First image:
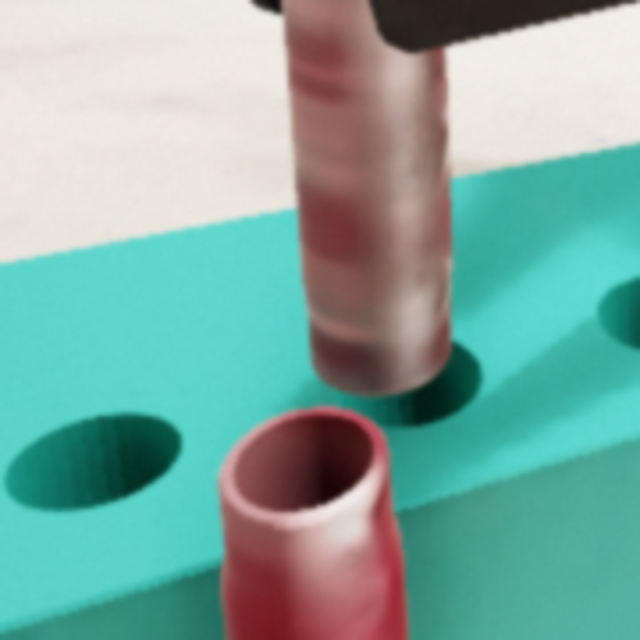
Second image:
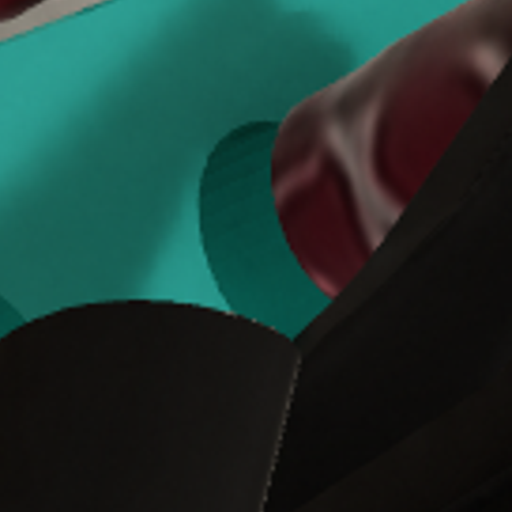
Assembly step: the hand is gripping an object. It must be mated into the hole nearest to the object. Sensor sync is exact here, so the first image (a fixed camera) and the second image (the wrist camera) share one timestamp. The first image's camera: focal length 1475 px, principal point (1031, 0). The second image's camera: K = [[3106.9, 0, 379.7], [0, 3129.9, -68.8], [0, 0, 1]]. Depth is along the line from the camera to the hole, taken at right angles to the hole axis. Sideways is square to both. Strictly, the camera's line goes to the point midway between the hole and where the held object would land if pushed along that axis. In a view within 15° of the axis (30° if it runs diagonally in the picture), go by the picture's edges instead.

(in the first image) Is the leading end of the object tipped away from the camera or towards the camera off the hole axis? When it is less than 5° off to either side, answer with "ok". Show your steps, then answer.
If it were straight, the object would be seen about 57° from end-on
It's seen about 55° from end-on
Its rear end leans 57 - 55 = 2° towards the camera, so its leading end points away from the camera
Answer: ok

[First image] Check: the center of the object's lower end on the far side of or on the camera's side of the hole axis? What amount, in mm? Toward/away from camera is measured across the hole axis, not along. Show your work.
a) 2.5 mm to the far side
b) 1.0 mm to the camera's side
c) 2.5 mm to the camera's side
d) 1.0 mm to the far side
The first image: leading end at (382, 356), hole at (408, 378)
The second image: leading end at (352, 209), hole at (294, 244)
Let g be the gap along the axis, d the offset away from the first image's camera, and s the offset to the right in the first image
s ≈ -2.4 mm
In the first image it looks 2.7 mm out along the axis: 0.83 g + 0.56 d = 2.7
In the second image it looks -0.6 mm across the axis (down is positive): 0.99 d - 0.17 s = -0.6
Solving: g = 3.9 mm, d = -1.0 mm
Answer: b
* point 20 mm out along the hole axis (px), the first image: (398, 213)
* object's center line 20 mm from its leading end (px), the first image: (373, 188)
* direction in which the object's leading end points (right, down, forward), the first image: [-0.12, 0.92, 0.36]
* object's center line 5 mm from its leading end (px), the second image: (396, 188)
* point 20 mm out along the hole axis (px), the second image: (479, 164)
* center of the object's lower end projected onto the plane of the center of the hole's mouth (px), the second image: (318, 224)
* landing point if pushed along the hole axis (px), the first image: (384, 388)
